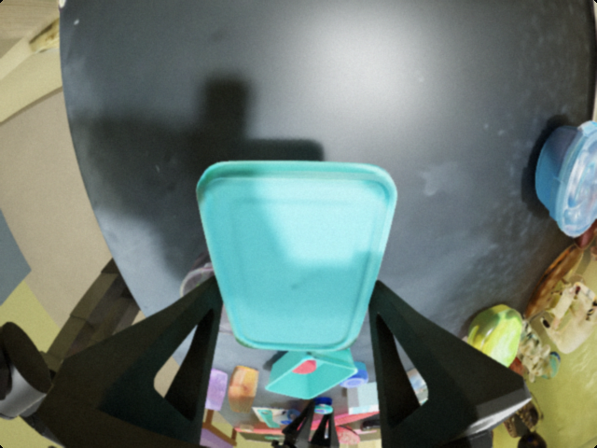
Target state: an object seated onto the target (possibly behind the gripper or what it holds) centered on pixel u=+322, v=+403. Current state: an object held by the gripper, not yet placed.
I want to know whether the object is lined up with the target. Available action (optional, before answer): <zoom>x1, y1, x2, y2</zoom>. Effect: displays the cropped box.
<zoom>260, 348, 360, 448</zoom>
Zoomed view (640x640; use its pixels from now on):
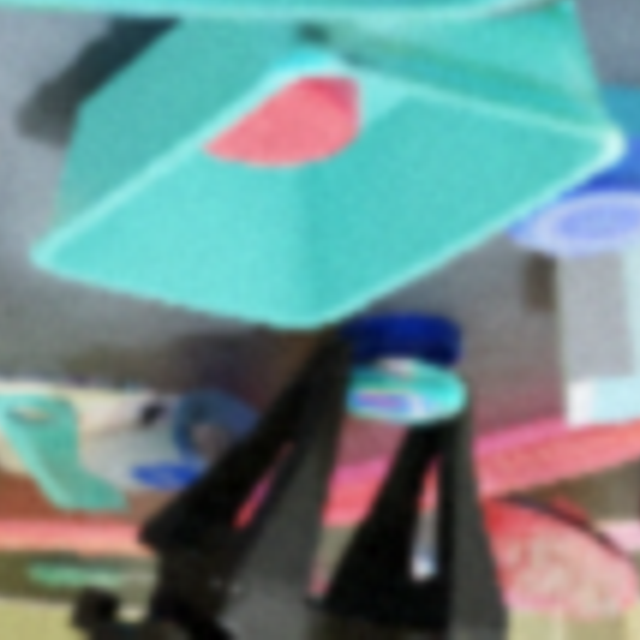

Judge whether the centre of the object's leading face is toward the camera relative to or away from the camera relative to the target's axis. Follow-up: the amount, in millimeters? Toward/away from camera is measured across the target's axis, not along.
Unclear from this view: somewhere between 2 mm toward and 21 mm away. A closer look or another angle would help.

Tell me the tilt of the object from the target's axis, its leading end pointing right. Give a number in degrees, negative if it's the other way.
+8.3

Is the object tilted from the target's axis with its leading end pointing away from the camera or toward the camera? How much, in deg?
2.5° away

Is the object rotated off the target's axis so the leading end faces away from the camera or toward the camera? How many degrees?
2.5° away

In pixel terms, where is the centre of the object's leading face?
[396, 382]

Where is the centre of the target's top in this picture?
[399, 357]

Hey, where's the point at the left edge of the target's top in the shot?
[334, 359]

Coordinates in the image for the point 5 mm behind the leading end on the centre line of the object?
[394, 398]

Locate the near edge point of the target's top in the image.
[399, 337]

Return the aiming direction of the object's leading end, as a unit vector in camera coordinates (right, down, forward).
[0.18, -0.47, 0.86]

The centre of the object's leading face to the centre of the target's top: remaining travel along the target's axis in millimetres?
7 mm

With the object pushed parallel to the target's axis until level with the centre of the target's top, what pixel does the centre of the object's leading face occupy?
[396, 359]
